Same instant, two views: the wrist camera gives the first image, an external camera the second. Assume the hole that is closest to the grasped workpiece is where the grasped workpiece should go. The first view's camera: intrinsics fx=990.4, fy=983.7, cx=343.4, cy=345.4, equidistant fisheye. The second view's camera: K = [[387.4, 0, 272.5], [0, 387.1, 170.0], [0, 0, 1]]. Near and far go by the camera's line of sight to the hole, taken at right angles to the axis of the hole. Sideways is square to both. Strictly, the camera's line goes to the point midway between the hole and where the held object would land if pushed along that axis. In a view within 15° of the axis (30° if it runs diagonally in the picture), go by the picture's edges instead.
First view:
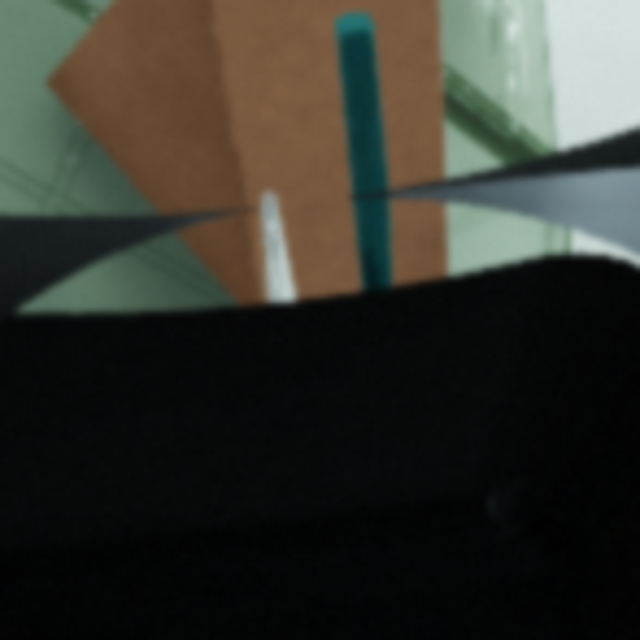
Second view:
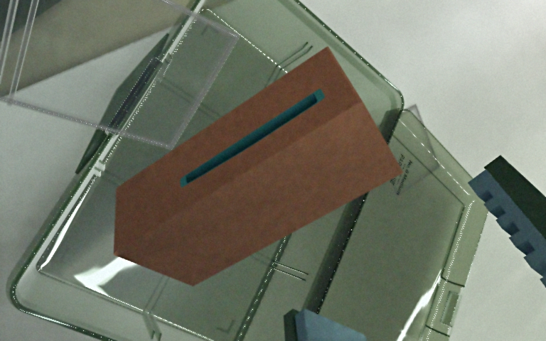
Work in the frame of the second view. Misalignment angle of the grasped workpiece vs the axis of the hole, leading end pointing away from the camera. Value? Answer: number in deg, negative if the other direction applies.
-9
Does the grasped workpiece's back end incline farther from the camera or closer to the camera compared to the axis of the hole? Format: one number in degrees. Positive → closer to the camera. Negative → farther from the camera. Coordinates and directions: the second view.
-9
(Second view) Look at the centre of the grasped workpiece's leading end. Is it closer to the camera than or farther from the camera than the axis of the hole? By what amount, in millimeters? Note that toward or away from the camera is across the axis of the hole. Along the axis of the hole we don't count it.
15.5 mm farther
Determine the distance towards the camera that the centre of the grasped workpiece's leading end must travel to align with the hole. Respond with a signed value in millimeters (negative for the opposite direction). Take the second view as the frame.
15.5
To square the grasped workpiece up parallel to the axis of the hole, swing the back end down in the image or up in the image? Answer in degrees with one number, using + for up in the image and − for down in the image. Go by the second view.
23
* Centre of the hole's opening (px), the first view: [370, 190]
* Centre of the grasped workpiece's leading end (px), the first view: [286, 286]
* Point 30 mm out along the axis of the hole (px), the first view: [399, 311]
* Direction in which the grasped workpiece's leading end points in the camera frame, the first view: [-0.13, -0.90, 0.41]
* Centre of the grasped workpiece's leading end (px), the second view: [202, 98]
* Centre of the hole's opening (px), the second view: [247, 141]
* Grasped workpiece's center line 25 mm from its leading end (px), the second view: [127, 71]
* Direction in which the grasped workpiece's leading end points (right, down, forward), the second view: [0.81, 0.22, 0.55]
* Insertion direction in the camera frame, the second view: [0.51, 0.47, 0.72]
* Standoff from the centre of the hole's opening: 14.3 mm
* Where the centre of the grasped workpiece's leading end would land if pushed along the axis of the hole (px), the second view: [227, 122]
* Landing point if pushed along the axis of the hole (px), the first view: [280, 231]
